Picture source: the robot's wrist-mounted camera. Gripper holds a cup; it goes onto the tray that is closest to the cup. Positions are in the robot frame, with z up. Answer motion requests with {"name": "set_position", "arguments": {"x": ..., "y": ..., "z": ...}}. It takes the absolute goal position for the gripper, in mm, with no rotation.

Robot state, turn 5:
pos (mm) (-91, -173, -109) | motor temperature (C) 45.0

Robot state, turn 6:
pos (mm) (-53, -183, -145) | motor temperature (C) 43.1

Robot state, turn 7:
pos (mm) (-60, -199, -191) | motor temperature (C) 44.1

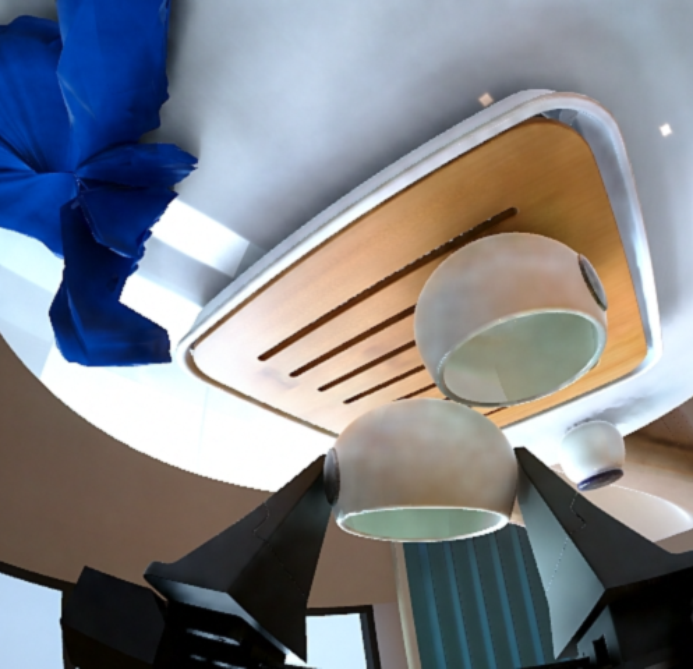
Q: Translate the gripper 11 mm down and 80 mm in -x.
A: {"name": "set_position", "arguments": {"x": -140, "y": -199, "z": -202}}
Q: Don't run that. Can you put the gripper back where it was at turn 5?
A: {"name": "set_position", "arguments": {"x": -91, "y": -173, "z": -109}}
